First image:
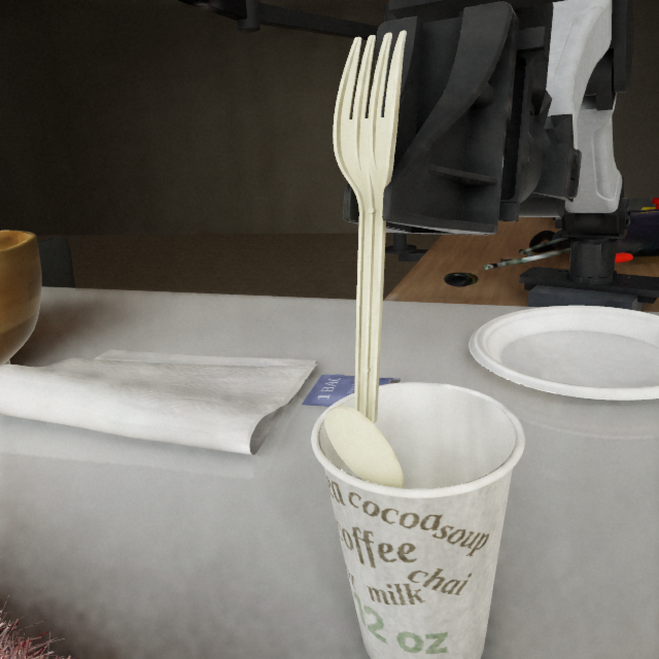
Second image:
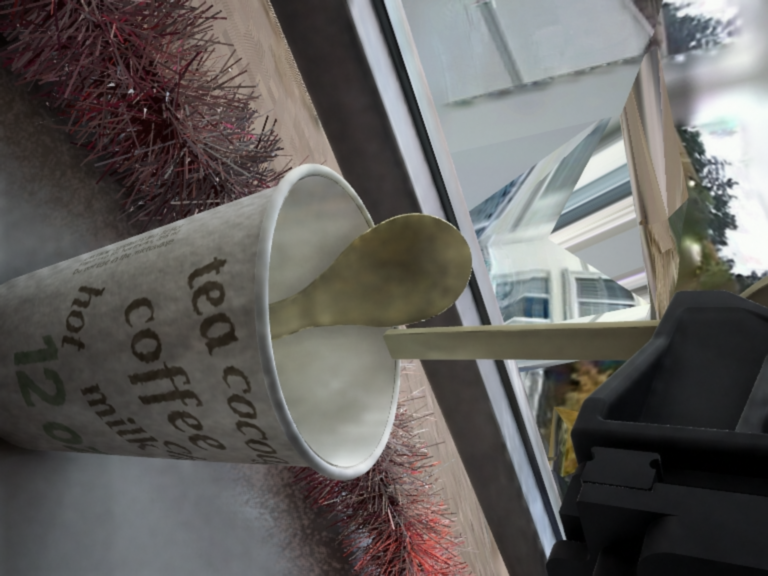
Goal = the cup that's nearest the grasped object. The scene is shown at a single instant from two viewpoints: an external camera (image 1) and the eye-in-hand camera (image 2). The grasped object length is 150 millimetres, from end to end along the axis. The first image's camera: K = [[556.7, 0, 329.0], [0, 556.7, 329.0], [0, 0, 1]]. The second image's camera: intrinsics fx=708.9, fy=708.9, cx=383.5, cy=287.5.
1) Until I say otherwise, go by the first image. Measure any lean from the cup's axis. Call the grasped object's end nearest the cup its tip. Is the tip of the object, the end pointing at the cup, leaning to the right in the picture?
No
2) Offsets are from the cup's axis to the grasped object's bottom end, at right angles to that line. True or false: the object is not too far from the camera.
True
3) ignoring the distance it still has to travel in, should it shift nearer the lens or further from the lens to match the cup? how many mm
further from the lens, 3 mm
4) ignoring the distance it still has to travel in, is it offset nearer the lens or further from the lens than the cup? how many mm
nearer the lens, 3 mm
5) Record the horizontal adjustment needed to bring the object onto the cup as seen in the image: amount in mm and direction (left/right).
21 mm right
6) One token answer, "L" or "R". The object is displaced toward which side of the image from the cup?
L
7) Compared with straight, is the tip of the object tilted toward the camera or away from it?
The tip is tilted 9° toward the camera.
